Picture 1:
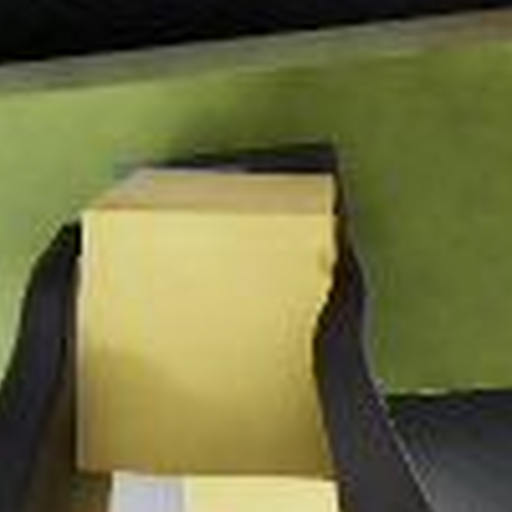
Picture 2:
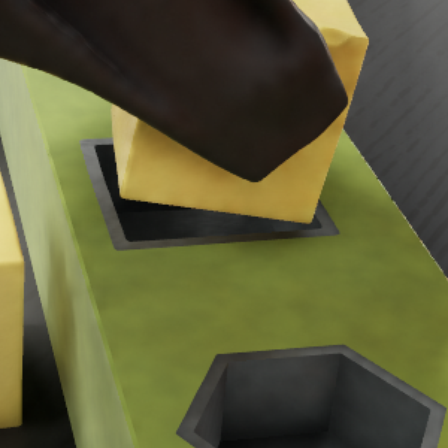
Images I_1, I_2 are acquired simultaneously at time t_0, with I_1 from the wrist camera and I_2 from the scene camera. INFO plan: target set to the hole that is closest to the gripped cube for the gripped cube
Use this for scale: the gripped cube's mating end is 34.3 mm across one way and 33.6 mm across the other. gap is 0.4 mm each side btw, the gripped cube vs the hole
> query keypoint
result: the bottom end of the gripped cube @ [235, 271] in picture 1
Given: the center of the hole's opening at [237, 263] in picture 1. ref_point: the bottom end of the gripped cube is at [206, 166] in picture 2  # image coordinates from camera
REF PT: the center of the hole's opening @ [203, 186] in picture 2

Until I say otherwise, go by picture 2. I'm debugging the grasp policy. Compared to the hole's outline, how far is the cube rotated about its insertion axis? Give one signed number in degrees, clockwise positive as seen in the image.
7°
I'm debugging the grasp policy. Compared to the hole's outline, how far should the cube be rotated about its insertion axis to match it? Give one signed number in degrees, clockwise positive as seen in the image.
-7°
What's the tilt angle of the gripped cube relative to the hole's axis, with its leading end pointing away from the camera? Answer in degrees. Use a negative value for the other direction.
-2
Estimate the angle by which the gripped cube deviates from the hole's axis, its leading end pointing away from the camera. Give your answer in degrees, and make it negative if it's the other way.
-2
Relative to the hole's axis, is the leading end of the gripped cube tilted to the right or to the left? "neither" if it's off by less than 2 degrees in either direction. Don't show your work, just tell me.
left
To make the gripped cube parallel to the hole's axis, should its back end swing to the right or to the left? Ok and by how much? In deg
left, 8 degrees
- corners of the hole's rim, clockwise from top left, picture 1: [125, 175], [326, 155], [350, 351], [151, 365]
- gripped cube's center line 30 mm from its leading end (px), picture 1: [211, 332]
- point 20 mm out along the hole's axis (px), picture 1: [223, 318]
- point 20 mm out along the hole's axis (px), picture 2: [211, 82]
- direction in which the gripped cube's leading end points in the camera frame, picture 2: [-0.24, 0.83, 0.51]
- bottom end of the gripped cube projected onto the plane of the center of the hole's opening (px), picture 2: [204, 186]
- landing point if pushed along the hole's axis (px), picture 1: [237, 261]
